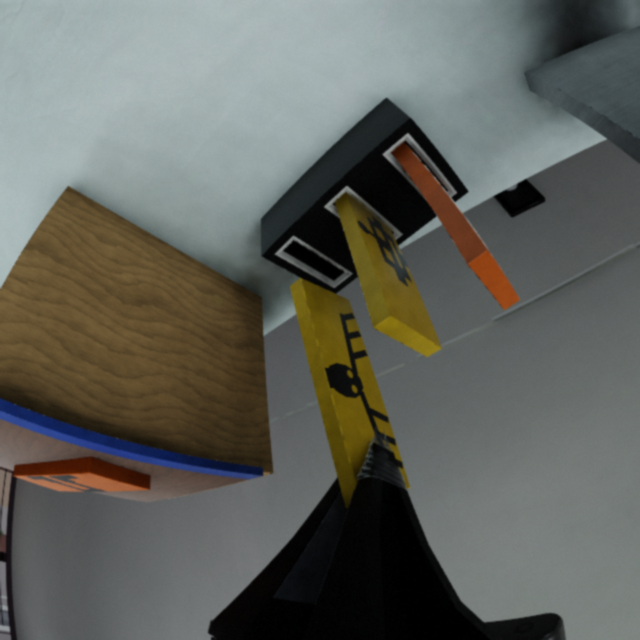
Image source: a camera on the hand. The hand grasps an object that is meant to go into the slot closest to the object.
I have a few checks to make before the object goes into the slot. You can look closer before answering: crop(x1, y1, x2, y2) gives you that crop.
crop(160, 200, 490, 530)
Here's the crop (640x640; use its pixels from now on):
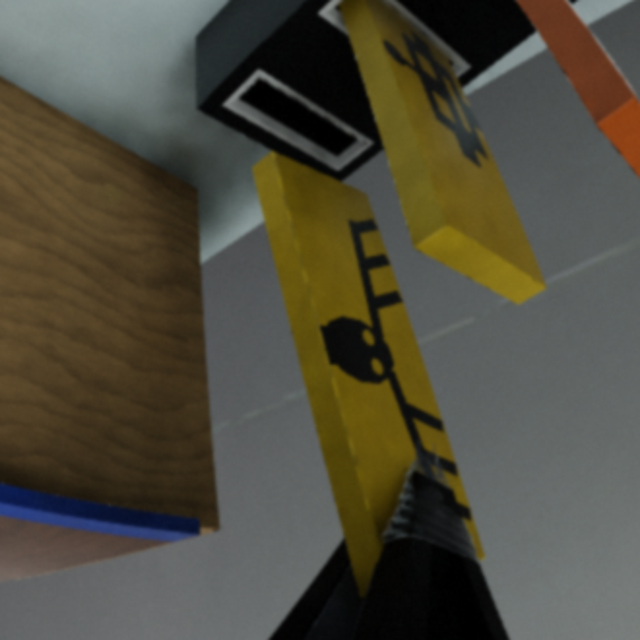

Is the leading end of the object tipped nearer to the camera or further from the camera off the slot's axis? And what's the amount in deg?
nearer, 7°

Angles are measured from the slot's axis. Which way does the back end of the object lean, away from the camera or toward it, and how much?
Away from the camera, 7 degrees.

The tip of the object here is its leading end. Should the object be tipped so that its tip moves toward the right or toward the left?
Its tip should move toward the right.

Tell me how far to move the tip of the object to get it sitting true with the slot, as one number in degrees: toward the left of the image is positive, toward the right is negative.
-5°

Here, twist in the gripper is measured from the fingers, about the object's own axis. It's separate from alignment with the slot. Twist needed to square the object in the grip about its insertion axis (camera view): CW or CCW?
CCW
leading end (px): (312, 180)
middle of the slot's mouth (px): (301, 124)
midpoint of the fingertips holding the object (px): (405, 491)
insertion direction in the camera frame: [-0.14, -0.79, 0.60]
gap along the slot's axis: 19.7 mm
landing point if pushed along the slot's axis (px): (301, 124)
